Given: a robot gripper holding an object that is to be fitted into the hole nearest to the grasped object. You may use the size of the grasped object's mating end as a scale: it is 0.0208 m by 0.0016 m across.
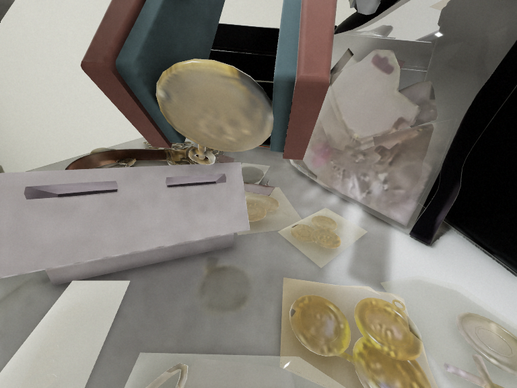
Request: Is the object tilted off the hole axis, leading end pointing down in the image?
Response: Yes
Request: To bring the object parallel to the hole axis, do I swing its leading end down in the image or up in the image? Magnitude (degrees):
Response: 9° up
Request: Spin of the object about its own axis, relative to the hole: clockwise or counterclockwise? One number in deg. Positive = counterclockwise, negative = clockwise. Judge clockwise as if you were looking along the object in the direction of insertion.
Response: -20
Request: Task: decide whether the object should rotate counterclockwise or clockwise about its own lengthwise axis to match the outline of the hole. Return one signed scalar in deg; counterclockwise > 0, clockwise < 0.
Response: 20
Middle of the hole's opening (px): (197, 180)
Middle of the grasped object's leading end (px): (200, 162)
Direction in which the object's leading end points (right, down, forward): [-0.41, 0.26, 0.87]
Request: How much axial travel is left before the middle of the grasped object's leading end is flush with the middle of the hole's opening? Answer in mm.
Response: Can't tell exactly from nearly end-on: roughly 20 to 31 mm. A side view would settle it.
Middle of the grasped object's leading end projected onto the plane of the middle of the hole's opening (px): (191, 179)
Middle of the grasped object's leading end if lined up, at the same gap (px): (209, 163)
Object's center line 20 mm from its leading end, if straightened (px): (214, 134)
